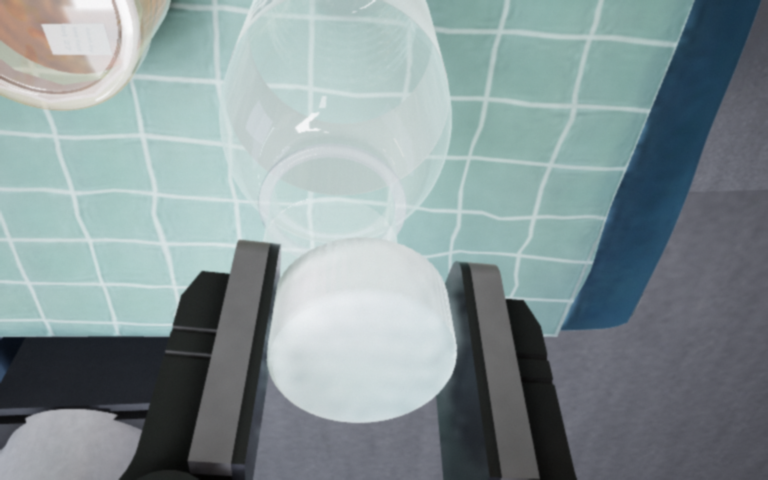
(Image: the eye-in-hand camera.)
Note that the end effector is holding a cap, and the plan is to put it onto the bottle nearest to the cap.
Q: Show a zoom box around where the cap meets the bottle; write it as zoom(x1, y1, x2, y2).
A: zoom(220, 180, 520, 480)
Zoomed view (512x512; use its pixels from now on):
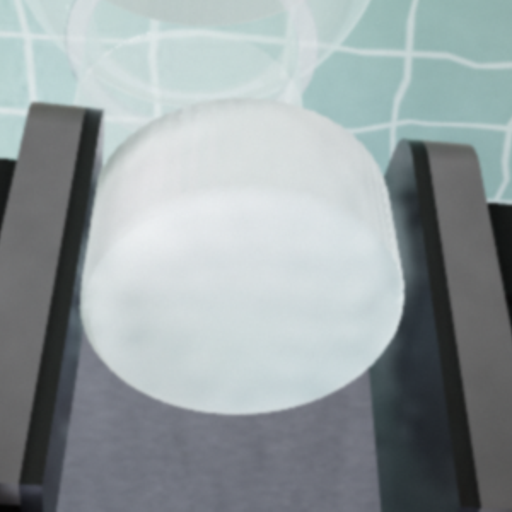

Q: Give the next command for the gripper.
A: Swing the cap's tail end 4 degrees away from the camera, pivoting on its leading end. Move the cap 6 mm left. Then slide it straight on.
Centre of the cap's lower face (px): [240, 216]
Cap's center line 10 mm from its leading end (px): [242, 288]
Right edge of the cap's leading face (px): [387, 216]
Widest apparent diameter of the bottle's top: 231 px
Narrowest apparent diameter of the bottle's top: 173 px
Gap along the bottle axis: 15 mm
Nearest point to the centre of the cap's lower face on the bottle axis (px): [184, 217]
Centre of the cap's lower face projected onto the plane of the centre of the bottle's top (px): [239, 120]
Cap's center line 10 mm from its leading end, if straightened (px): [241, 293]
